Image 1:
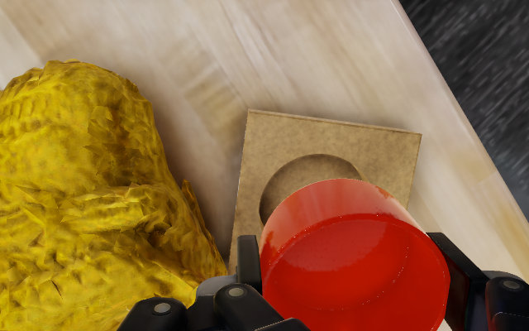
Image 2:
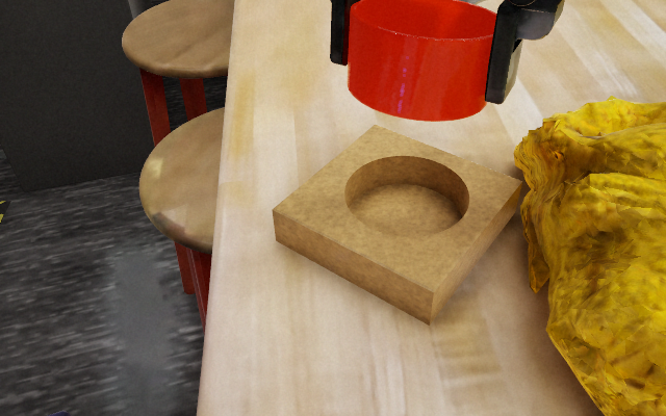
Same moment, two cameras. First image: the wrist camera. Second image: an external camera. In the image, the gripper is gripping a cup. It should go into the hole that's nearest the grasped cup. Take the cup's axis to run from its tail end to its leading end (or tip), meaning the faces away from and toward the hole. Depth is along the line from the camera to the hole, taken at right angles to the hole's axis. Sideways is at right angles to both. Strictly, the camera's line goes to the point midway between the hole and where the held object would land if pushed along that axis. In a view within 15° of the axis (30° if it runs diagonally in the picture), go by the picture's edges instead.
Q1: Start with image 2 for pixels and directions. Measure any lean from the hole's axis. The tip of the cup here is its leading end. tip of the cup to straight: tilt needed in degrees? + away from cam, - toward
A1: +9°
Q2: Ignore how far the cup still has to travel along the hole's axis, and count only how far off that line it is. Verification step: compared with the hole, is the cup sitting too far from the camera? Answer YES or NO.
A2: NO
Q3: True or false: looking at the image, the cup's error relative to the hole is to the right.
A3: True
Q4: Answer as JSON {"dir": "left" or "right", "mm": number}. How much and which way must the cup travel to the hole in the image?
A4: {"dir": "left", "mm": 1.1}
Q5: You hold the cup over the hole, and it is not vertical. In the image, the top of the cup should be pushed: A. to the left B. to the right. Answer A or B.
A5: A
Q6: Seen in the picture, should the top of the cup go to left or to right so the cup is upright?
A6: left
